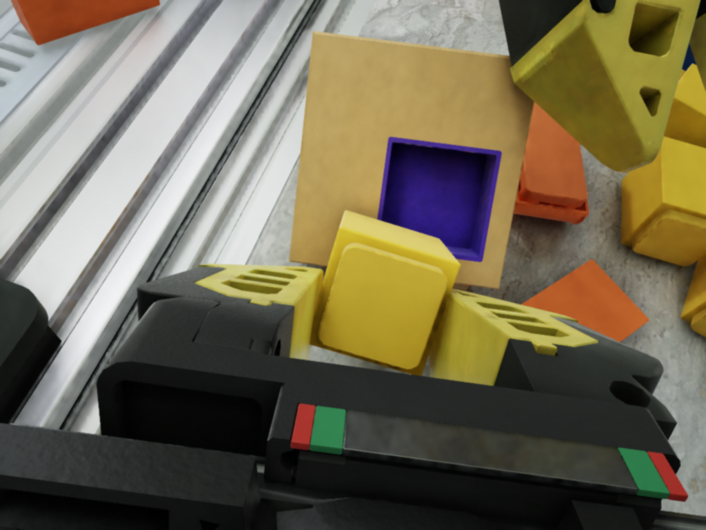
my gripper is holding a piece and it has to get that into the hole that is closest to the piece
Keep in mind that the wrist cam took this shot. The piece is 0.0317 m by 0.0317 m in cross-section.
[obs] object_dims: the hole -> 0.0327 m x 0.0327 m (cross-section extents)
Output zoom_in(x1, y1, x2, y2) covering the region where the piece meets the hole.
zoom_in(180, 120, 590, 530)
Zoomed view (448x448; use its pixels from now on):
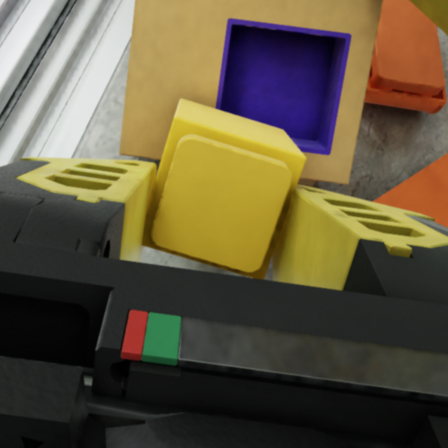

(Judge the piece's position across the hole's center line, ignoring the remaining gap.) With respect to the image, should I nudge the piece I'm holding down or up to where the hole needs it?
up

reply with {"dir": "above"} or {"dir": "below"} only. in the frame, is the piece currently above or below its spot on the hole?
{"dir": "below"}

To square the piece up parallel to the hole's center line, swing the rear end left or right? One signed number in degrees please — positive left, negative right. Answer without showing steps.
1

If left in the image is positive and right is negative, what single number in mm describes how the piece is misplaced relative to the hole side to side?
+18.3 mm

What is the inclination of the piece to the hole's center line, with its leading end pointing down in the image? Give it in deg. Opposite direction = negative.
0

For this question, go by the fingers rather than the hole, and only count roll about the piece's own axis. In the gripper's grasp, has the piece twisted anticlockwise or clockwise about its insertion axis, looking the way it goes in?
Clockwise

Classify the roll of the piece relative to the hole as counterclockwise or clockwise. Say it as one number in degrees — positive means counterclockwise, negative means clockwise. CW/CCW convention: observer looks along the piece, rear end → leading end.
-10

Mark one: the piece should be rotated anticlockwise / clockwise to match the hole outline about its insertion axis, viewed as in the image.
anticlockwise
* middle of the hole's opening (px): (280, 88)
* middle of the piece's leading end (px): (216, 165)
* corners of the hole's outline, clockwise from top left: (231, 23), (346, 38), (326, 150), (216, 135)
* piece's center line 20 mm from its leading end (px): (217, 181)
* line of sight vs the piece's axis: 13°
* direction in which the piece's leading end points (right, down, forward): [0.02, -0.21, 0.98]

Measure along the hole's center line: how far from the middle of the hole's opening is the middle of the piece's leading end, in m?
Hard to tell when looking along the axis: probably 0.0000 to 0.0150 m. A look from the side would settle it.
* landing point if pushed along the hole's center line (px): (216, 163)
